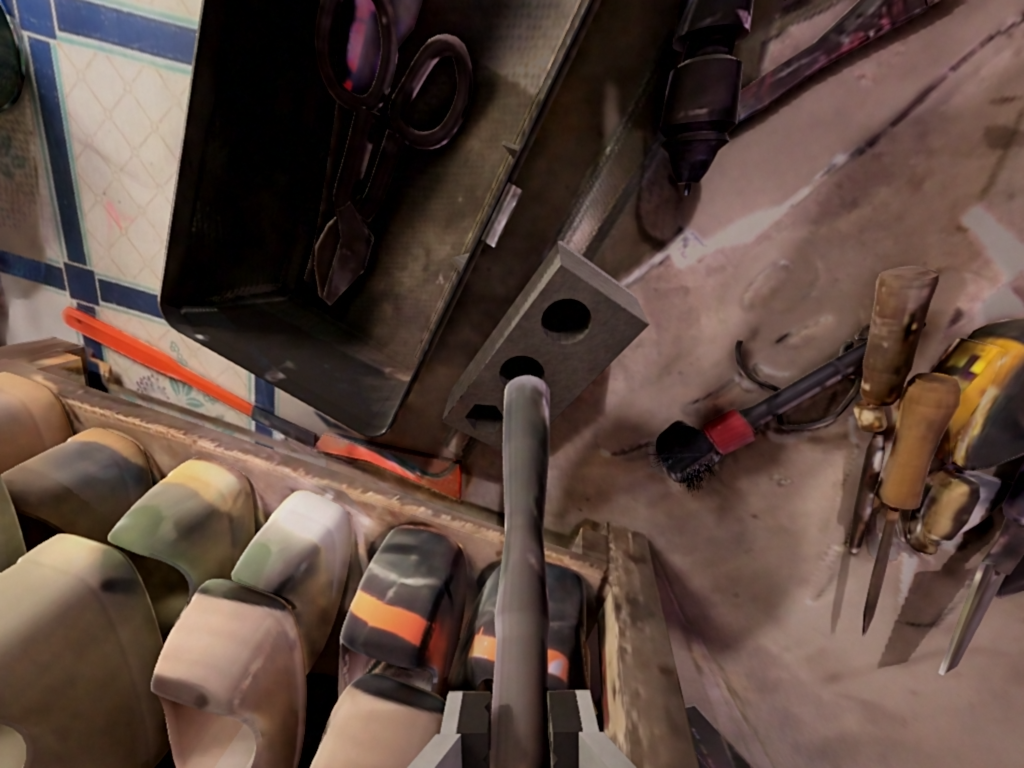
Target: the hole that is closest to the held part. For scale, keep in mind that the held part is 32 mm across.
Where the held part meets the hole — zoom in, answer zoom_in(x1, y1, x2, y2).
zoom_in(390, 300, 620, 530)
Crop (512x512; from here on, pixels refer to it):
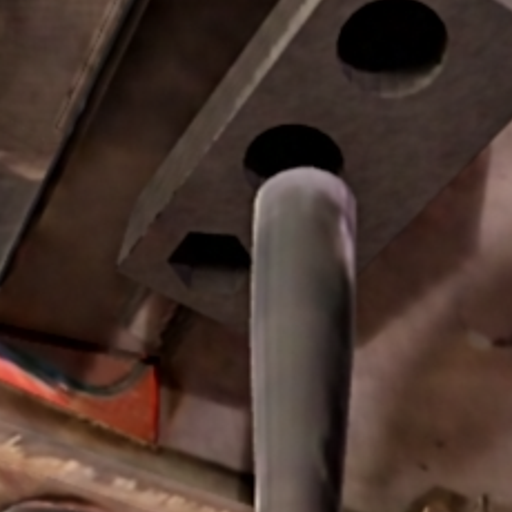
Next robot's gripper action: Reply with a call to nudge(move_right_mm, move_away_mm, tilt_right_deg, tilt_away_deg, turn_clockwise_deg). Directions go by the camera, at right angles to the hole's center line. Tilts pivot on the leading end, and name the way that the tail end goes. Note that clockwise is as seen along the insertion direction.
nudge(-4.5, 0.2, 0, -4, 0)
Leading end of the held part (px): (306, 189)
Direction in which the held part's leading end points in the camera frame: [0.04, -0.65, 0.76]
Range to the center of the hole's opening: 29.7 cm
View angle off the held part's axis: 41 degrees
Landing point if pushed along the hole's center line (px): (306, 166)
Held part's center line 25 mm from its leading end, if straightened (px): (304, 238)
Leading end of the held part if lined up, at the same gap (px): (292, 189)
